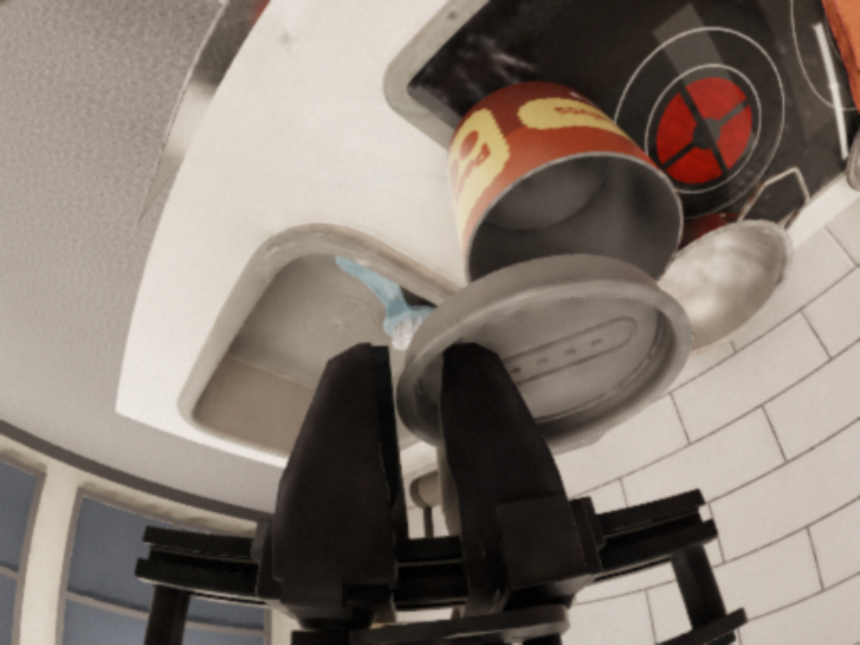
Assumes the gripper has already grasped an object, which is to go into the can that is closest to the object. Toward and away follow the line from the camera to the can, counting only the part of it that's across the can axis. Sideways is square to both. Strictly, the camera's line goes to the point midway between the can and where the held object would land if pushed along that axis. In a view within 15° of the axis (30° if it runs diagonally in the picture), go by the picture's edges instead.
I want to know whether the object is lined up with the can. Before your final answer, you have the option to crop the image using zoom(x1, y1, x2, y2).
zoom(270, 110, 800, 640)
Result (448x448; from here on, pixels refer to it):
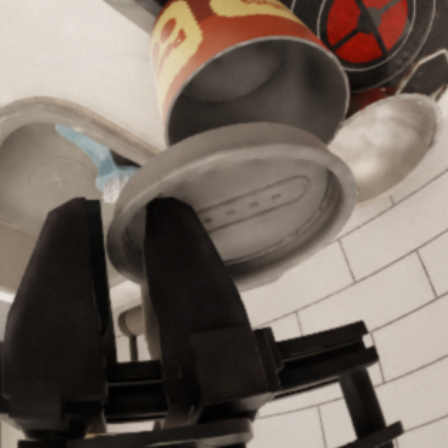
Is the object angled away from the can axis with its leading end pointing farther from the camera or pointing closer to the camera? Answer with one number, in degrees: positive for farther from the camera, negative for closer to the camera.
1
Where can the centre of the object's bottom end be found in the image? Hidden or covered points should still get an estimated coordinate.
(229, 209)
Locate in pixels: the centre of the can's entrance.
(262, 124)
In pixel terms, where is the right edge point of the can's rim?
(347, 92)
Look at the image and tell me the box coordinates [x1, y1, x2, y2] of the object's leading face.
[113, 119, 334, 263]
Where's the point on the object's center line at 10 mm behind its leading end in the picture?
(238, 240)
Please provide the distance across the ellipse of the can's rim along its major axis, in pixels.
187
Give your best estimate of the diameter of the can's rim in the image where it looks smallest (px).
134
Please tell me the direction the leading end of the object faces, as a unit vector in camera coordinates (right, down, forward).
[-0.08, -0.75, 0.65]
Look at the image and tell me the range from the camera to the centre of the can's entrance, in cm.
11.7 cm
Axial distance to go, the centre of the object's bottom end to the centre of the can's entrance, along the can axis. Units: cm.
2.93 cm
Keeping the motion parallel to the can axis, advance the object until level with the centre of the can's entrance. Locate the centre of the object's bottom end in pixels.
(207, 134)
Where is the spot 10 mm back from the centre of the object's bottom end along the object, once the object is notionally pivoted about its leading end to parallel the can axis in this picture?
(237, 241)
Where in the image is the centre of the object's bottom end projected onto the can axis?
(294, 195)
